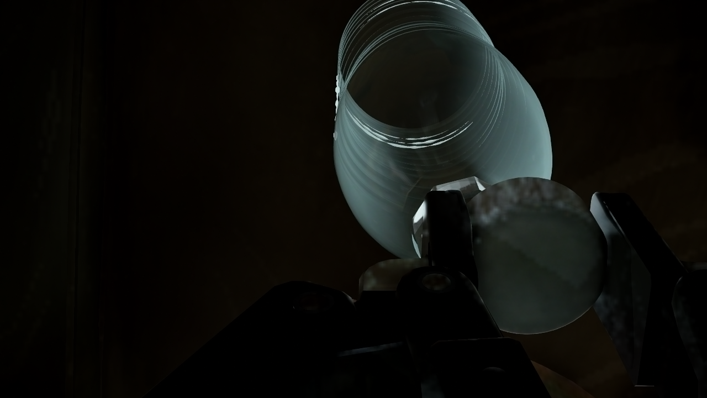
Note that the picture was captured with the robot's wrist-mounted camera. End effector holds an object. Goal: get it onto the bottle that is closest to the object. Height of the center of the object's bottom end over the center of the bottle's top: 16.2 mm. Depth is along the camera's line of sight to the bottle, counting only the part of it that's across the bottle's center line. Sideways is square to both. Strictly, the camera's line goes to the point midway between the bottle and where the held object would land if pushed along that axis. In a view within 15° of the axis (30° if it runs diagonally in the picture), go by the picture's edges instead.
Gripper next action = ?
Move the object 10 mm left and 3 mm away from the camera. Then slide it straight on.
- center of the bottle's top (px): (469, 240)
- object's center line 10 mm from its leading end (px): (531, 267)
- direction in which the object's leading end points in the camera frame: [0.02, -0.40, 0.91]
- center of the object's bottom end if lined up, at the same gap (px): (479, 274)
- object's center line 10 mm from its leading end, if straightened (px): (532, 266)
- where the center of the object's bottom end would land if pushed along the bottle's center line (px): (508, 212)
